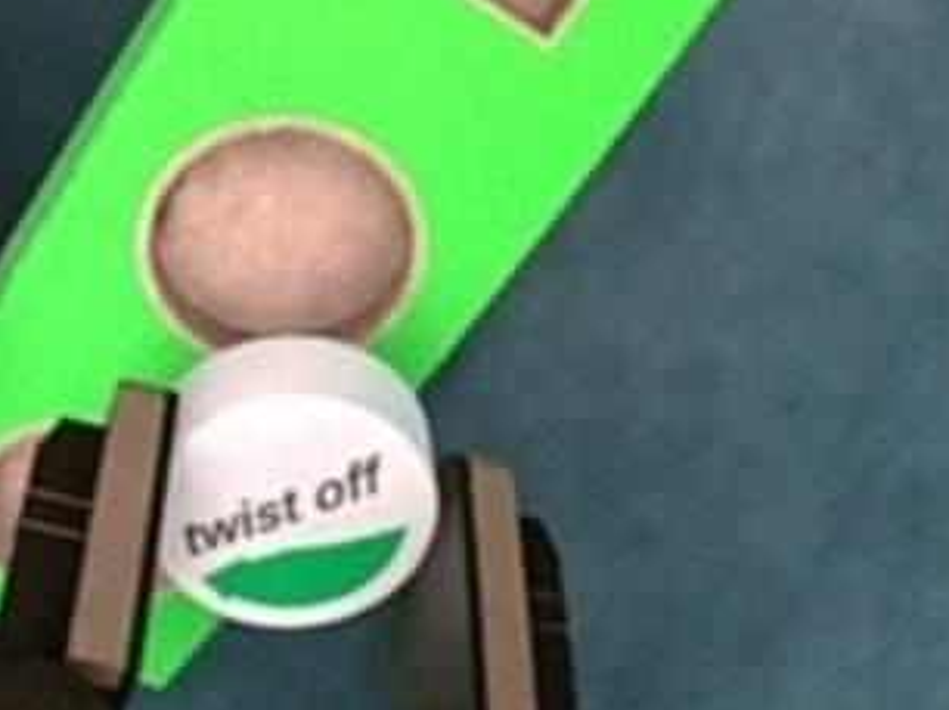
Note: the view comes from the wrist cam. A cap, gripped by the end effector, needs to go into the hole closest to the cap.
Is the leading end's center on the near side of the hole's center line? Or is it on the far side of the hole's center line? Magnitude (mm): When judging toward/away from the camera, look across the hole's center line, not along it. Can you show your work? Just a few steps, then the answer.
Leading end at (288, 457), hole at (281, 251)
Gap along the axis ≈ 26.8 mm
Pushed straight in, it lands at (288, 337)
Its miss has a component of 86.5 px to the far side
Scale that way ≈ 6.6 px/mm
Offset = 86.5 / 6.6 = 13.1 mm
Final answer: Far side, 13.1 mm
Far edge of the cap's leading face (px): (287, 566)
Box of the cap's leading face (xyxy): [147, 335, 428, 566]
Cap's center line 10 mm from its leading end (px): (292, 509)
